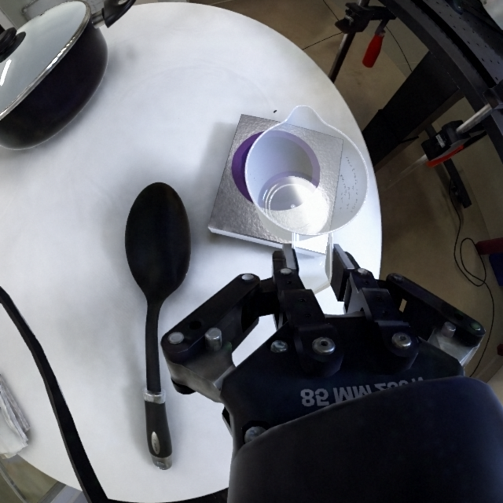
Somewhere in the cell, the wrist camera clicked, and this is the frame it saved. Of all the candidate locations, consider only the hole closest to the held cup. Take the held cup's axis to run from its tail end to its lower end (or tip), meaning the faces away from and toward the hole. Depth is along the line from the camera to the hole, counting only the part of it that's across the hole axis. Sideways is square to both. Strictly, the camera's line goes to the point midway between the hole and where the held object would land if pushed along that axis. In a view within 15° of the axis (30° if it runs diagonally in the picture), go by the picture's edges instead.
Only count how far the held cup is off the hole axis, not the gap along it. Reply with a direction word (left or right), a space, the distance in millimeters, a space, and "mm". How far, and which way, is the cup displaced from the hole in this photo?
right 29.5 mm
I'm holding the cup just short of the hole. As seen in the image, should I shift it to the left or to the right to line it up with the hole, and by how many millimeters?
To the left, 29.5 mm
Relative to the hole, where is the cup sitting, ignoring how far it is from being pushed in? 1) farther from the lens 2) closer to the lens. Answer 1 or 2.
2
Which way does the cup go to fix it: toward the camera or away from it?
Away from the camera, 33.0 mm.
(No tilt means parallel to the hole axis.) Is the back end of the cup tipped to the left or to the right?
left
